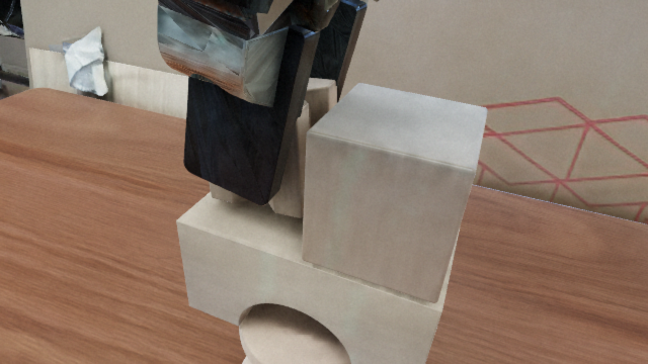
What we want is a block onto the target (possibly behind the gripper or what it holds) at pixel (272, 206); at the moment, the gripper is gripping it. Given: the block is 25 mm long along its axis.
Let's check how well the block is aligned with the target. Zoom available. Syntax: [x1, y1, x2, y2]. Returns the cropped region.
[110, 70, 400, 360]
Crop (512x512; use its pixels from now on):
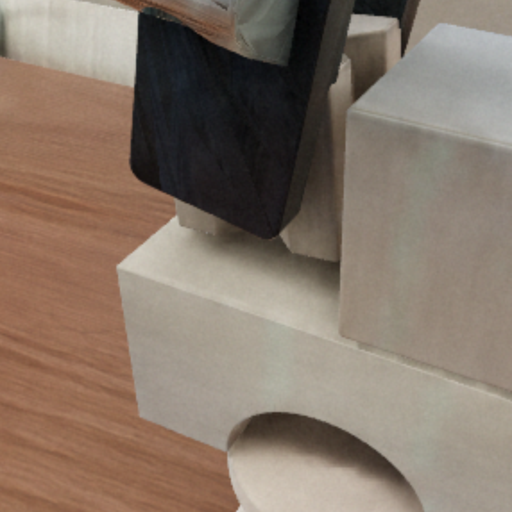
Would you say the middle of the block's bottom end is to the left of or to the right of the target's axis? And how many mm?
1.4 mm right
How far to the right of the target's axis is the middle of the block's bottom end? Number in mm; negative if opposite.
1.4
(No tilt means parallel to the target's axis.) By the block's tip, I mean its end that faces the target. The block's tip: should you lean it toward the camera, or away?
away
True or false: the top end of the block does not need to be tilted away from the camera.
True
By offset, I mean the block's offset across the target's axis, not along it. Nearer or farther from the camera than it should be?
farther
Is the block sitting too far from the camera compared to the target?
Yes
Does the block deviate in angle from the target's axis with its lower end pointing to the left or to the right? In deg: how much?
4° right
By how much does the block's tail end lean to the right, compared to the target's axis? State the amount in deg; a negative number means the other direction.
-4
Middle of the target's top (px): [285, 241]
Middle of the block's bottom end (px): [296, 201]
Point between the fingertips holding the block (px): [268, 148]
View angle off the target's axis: 53°
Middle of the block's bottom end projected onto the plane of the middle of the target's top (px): [296, 214]
